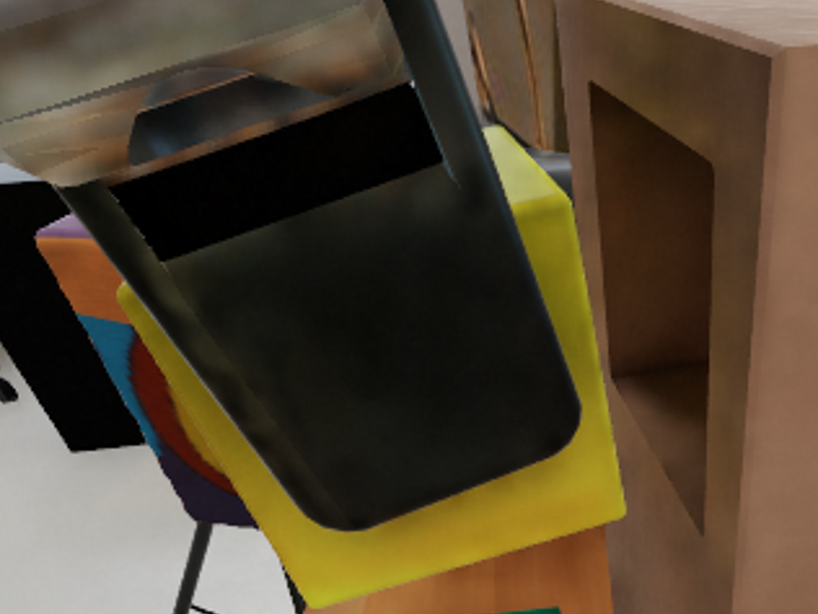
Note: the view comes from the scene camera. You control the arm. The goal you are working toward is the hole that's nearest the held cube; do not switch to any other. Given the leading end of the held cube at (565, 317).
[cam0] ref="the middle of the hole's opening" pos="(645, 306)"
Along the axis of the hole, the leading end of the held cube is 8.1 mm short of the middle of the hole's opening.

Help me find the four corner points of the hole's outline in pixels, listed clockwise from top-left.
(587, 78), (715, 165), (704, 540), (610, 377)
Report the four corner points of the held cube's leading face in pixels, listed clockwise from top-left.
(503, 122), (572, 194), (629, 519), (560, 383)
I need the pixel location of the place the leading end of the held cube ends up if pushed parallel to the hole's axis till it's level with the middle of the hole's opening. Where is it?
(644, 304)
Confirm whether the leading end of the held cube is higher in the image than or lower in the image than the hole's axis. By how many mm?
Higher, 0.2 mm
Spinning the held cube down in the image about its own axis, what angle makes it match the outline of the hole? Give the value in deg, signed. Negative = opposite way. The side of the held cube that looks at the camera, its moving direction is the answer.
2
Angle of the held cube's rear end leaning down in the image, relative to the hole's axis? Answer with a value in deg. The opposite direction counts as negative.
4
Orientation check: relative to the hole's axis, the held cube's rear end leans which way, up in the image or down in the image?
Down
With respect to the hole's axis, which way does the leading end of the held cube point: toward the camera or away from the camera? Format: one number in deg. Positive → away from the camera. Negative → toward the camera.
-1
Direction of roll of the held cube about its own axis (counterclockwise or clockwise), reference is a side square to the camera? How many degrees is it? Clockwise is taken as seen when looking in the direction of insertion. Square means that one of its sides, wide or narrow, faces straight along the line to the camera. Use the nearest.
Clockwise, 23 deg
